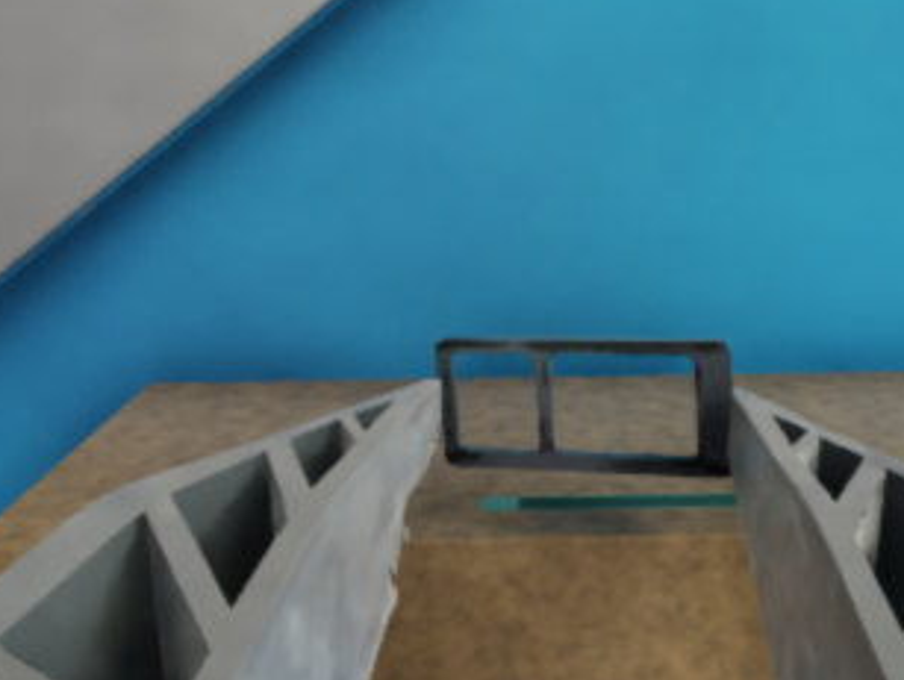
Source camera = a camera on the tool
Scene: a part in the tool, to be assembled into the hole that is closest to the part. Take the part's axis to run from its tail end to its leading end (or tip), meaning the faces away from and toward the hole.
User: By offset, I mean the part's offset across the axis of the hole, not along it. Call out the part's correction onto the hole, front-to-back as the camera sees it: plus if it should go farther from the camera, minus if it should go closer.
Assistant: +6.5 mm
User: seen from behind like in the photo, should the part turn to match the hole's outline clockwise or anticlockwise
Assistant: anticlockwise
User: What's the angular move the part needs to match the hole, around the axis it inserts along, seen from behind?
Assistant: 7.8 degrees counterclockwise
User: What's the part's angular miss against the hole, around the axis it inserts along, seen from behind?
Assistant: 7.8 degrees clockwise
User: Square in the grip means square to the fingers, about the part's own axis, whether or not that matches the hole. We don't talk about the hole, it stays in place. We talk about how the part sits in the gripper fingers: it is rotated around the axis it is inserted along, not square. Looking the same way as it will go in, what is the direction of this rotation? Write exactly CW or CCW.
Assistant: CW
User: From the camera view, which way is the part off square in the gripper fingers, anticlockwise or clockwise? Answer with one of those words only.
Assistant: clockwise
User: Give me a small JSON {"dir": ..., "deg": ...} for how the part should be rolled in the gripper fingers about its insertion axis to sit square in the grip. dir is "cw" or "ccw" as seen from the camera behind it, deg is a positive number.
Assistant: {"dir": "ccw", "deg": 6.6}
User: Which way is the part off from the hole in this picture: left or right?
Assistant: left
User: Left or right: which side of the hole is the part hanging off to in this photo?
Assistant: left
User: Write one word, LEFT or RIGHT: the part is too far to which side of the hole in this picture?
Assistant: LEFT
